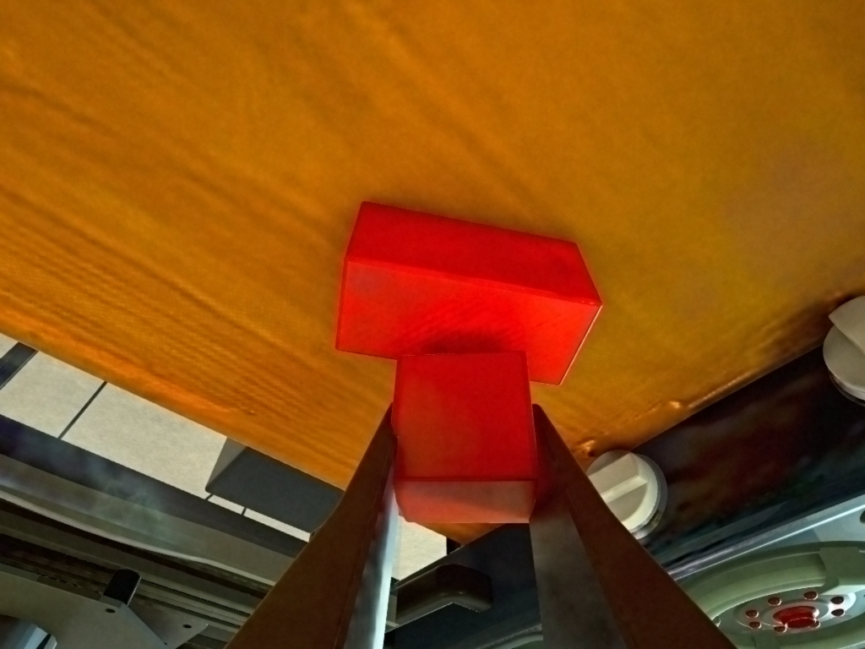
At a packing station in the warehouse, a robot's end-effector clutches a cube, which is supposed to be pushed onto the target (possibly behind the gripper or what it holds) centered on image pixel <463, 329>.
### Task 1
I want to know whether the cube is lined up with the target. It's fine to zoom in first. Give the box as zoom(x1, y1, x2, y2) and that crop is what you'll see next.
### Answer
zoom(260, 100, 780, 620)
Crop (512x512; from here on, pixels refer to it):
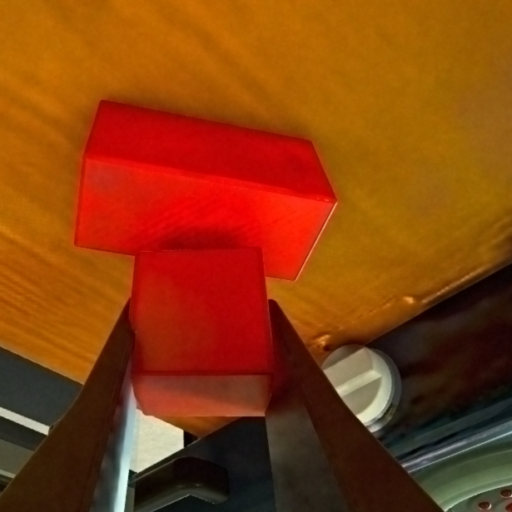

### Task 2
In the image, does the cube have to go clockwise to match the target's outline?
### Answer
Yes.

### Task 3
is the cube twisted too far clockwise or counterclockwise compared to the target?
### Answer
counterclockwise

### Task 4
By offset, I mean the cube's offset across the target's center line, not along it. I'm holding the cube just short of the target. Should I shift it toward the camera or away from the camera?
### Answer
I should shift it toward the camera.

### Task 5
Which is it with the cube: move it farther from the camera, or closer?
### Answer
Move it closer to the camera, 13.0 mm.

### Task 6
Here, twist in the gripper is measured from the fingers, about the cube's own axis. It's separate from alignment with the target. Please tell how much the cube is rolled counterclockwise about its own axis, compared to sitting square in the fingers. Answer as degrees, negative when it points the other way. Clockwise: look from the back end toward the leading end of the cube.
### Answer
6.2

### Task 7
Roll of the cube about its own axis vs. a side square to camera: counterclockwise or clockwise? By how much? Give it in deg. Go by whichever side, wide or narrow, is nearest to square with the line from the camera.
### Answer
Counterclockwise, 3.0°

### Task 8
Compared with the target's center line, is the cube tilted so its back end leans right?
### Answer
No

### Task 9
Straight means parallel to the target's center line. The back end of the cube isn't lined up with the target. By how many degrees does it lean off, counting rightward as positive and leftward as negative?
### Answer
-1.7°

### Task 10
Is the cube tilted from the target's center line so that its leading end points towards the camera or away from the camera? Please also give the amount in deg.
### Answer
Towards, 13.8°

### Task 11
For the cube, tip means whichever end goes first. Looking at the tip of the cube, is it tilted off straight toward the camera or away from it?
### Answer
Toward

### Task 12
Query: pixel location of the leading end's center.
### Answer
(201, 280)

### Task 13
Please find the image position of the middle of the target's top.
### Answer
(200, 225)

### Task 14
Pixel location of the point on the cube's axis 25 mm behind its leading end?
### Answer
(202, 377)

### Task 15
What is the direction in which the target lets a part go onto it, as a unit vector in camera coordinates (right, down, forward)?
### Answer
[0.02, -0.63, 0.78]

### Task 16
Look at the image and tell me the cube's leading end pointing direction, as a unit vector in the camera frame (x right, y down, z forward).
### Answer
[0.03, -0.79, 0.61]

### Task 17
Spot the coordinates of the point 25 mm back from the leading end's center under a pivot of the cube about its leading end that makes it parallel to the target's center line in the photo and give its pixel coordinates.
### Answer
(204, 364)

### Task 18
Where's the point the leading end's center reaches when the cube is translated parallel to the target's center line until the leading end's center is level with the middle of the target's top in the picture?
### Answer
(200, 263)

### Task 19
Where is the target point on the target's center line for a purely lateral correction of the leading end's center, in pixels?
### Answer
(201, 241)
